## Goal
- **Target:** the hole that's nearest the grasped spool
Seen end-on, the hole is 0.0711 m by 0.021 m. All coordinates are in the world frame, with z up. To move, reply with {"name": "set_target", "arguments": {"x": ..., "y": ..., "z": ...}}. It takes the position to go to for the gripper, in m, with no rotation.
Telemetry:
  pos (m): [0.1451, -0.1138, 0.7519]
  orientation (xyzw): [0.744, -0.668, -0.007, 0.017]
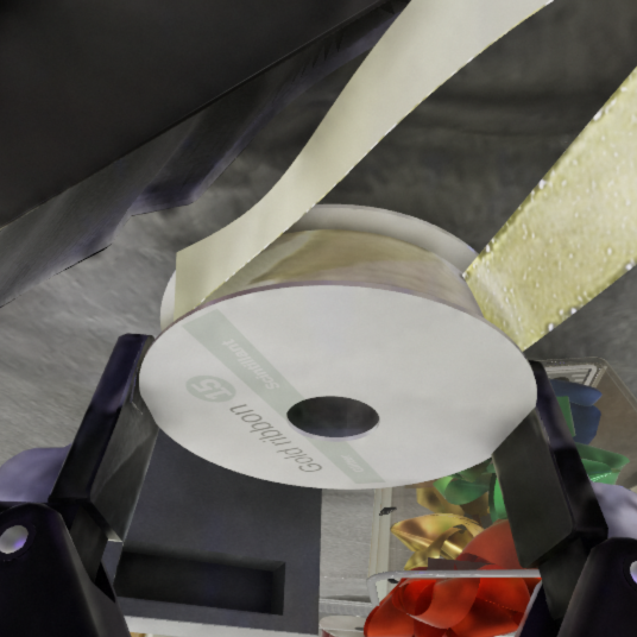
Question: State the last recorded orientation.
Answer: [0.744, -0.668, -0.007, 0.017]
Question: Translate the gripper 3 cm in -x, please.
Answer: {"name": "set_target", "arguments": {"x": 0.1151, "y": -0.1138, "z": 0.7519}}
